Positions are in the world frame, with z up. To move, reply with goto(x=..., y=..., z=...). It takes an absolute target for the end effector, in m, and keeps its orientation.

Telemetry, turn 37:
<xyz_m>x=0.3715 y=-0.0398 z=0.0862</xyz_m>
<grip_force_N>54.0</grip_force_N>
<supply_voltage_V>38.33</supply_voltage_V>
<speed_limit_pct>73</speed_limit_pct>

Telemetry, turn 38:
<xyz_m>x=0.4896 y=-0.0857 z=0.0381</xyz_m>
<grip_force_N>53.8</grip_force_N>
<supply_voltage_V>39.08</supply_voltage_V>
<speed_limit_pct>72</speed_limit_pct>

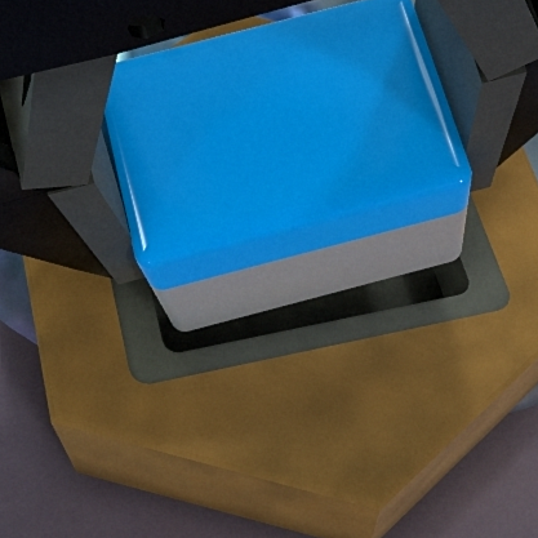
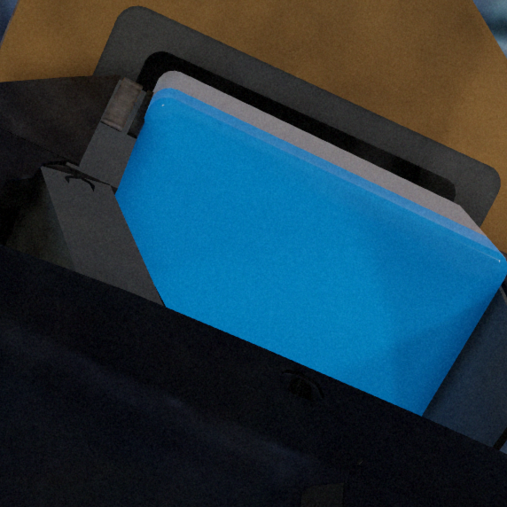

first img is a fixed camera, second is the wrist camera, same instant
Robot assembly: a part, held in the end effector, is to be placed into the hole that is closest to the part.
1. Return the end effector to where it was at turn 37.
goto(x=0.3715, y=-0.0398, z=0.0862)

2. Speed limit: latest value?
72%

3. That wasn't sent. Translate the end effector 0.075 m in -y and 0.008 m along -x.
goto(x=0.4816, y=-0.1607, z=0.0381)
